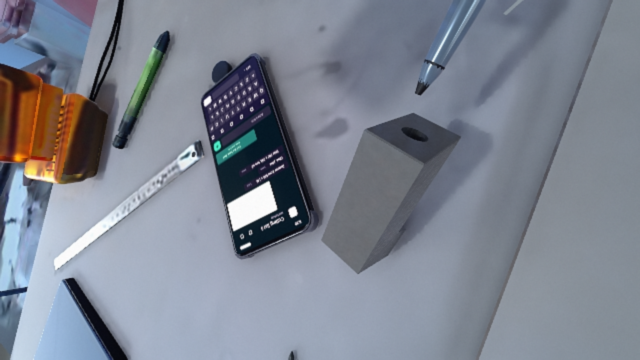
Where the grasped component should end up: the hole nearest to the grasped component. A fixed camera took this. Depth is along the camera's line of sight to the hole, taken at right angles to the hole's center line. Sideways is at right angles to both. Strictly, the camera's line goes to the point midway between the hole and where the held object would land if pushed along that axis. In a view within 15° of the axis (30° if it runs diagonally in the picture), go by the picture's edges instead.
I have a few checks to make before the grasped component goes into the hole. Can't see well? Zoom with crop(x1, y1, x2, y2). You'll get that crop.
crop(320, 0, 530, 210)
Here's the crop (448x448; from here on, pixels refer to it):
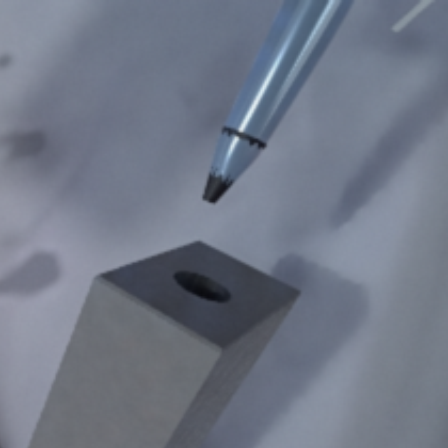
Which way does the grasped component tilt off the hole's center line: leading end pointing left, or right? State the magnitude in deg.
3 degrees left
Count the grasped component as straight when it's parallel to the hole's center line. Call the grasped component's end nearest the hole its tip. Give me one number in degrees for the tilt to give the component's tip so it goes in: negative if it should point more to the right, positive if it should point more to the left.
-3°
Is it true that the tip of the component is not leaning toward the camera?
No
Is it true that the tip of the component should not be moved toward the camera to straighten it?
Yes
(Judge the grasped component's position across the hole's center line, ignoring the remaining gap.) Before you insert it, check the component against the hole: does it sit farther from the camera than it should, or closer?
Farther
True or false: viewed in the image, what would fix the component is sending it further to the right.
True
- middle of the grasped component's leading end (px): (208, 201)
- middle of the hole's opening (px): (202, 286)
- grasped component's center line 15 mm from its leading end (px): (262, 104)
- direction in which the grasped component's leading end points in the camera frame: [-0.36, 0.82, 0.45]
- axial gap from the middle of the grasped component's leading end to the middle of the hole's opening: 10.7 mm
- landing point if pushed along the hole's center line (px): (179, 261)
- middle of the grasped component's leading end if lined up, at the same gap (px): (235, 223)
